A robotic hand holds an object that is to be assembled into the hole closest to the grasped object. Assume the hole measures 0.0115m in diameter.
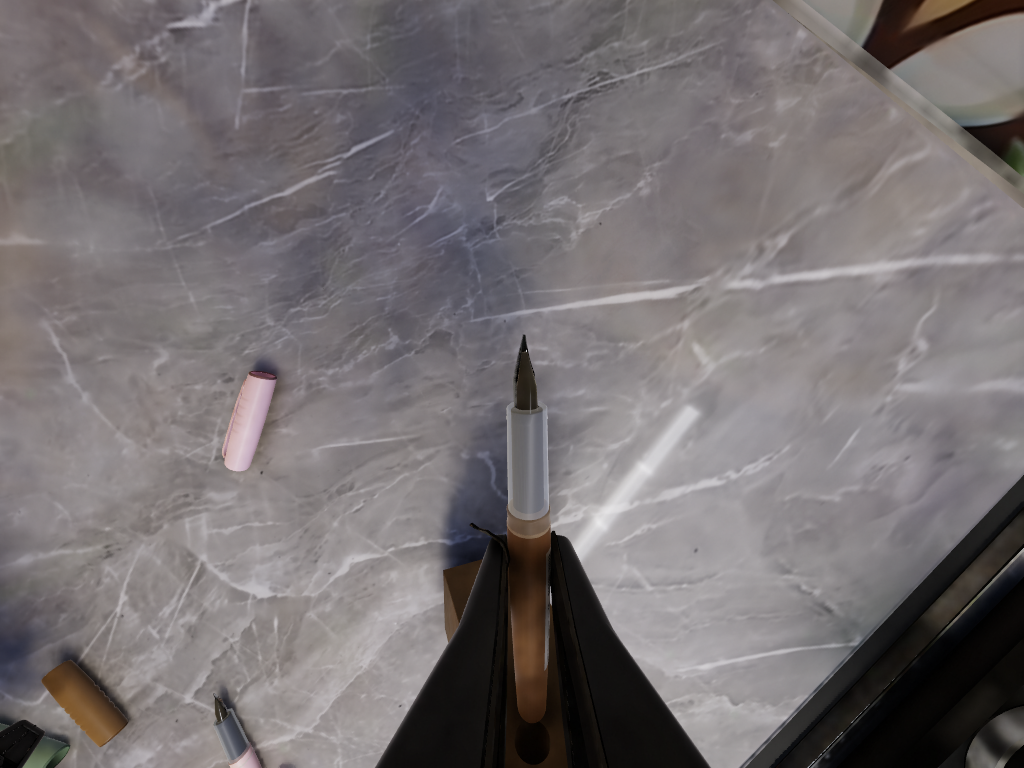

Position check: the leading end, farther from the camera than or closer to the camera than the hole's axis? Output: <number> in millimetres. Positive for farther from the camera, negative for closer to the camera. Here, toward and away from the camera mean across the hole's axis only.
7
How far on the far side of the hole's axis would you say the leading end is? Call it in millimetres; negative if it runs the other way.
7
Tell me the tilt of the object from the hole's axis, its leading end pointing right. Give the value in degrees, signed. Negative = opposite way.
1
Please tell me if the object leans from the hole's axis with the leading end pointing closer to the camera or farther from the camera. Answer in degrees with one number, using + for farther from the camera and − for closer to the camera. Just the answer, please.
11
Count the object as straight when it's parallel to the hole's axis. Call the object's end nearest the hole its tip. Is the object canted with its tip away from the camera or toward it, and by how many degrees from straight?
Tip away from the camera, 11°
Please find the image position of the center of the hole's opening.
[532, 740]
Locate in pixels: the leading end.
[531, 707]
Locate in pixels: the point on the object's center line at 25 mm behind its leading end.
[531, 655]
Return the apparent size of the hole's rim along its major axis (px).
45
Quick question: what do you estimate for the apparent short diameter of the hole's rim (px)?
36
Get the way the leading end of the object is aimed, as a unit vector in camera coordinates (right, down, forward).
[0.03, 0.96, 0.28]
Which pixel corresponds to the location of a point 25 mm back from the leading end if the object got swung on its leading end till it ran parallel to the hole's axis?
[531, 640]
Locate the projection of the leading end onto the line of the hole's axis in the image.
[532, 733]
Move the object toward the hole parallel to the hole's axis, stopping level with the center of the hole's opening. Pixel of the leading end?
[531, 714]
